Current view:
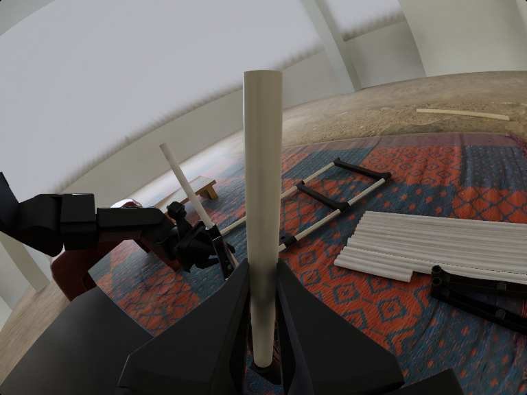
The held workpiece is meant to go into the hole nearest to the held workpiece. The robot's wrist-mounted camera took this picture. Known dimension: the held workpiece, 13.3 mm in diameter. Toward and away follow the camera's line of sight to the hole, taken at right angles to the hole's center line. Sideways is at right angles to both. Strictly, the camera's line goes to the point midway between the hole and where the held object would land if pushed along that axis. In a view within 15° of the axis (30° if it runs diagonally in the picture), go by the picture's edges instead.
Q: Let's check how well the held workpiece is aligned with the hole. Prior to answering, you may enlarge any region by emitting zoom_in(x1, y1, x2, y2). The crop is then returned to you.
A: zoom_in(200, 290, 300, 390)
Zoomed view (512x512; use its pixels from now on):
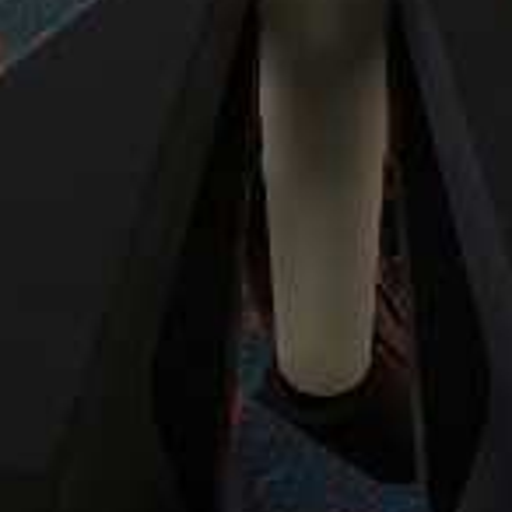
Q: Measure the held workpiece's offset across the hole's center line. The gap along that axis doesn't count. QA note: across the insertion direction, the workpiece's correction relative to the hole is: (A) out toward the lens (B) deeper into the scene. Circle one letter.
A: B
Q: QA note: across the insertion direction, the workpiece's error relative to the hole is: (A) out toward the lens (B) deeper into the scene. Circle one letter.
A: A
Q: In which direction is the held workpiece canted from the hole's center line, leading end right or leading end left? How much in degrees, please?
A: Left, 18°
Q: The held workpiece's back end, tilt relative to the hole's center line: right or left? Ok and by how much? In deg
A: Right, 18°
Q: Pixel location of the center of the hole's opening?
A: (321, 371)
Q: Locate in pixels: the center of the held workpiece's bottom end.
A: (324, 356)
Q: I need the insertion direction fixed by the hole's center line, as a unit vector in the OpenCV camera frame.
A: [0.40, 0.83, 0.38]
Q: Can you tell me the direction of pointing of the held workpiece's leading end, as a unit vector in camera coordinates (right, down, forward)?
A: [0.00, 0.92, 0.40]
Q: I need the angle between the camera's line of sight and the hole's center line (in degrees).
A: 33°
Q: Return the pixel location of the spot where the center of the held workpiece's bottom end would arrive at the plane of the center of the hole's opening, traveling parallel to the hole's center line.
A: (341, 371)
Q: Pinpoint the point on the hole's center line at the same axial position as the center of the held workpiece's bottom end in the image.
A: (303, 356)
